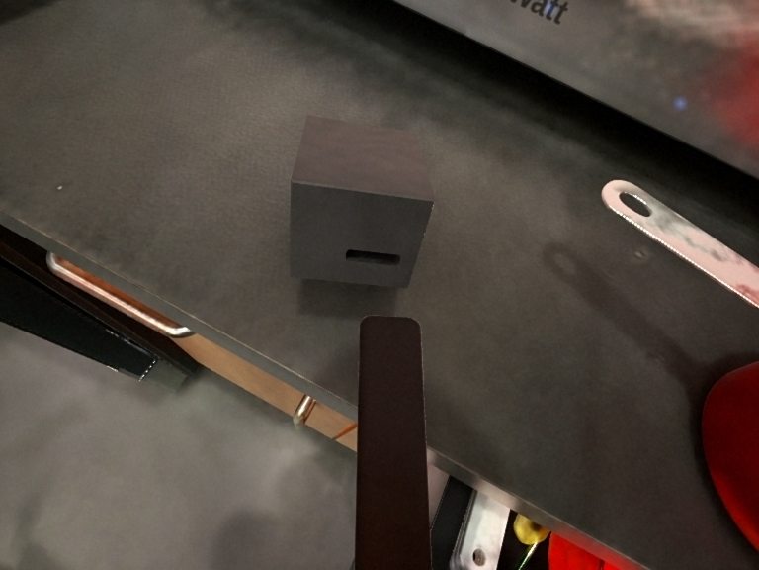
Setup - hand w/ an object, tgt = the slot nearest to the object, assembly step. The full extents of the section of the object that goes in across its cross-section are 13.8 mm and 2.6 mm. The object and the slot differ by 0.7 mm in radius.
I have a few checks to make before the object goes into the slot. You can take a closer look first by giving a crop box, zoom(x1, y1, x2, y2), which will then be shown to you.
zoom(30, 130, 470, 570)
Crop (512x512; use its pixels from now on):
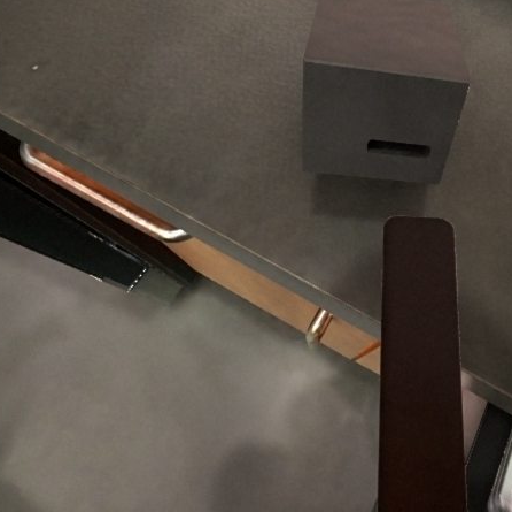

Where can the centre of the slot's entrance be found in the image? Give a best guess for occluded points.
(399, 149)

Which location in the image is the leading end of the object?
(418, 219)

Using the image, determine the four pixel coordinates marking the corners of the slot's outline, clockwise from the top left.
(368, 139), (431, 146), (428, 158), (366, 152)

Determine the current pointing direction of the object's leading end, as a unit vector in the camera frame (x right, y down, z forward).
[0.01, -0.67, 0.74]

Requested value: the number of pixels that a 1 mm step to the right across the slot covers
4.2

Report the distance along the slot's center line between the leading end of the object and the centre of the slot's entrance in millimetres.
23.3 mm

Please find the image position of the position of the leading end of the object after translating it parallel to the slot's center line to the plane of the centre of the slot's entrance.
(411, 145)

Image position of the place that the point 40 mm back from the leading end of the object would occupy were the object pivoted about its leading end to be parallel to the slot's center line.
(439, 447)

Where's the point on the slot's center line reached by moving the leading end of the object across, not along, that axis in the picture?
(403, 223)

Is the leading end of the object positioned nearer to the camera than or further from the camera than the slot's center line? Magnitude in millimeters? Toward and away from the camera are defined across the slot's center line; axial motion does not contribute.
Nearer, 0.8 mm

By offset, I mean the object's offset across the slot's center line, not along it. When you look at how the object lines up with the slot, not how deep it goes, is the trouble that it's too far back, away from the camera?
No

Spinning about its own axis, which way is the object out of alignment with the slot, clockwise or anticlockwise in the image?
It's out anticlockwise.

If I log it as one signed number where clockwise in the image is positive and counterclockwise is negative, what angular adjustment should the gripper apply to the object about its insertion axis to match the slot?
6°

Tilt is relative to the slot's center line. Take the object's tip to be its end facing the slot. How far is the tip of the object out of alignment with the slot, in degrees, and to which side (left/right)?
3 degrees, right

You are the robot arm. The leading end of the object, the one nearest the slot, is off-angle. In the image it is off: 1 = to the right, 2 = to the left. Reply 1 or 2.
1

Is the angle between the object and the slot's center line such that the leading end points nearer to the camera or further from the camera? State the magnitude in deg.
Further, 1 degree

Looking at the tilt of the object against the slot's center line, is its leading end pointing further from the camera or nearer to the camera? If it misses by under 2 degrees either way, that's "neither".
neither
